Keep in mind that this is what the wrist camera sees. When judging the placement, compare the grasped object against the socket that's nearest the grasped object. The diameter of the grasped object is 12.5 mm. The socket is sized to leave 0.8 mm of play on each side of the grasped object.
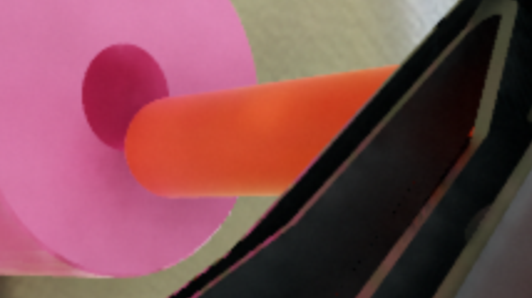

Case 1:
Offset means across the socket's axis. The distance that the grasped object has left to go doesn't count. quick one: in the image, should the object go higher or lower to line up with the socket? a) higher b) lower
a
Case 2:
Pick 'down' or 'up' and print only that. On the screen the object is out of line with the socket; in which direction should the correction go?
up
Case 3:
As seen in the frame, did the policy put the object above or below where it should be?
Below
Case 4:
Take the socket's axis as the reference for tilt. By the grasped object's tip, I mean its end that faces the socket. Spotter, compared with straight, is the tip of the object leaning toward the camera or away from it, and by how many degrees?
Away from the camera, 14.4°
